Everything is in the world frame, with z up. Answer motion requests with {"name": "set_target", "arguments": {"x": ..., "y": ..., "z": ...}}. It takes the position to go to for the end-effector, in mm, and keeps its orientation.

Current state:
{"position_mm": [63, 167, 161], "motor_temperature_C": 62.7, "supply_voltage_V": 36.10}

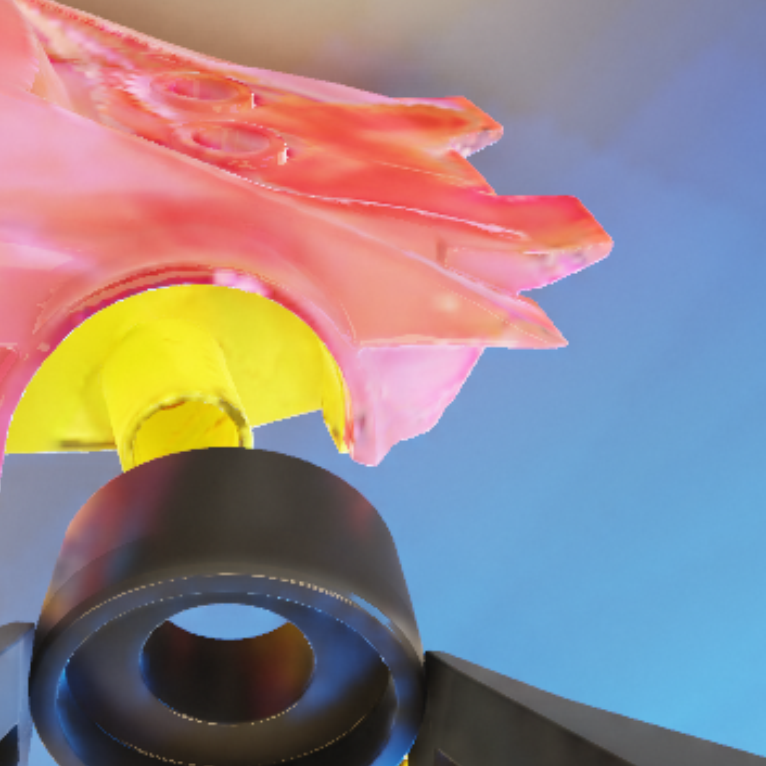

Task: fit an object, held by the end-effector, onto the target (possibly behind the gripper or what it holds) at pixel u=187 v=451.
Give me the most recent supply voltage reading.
36.10 V
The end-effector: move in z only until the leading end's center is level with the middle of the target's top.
{"name": "set_target", "arguments": {"x": 63, "y": 167, "z": 129}}
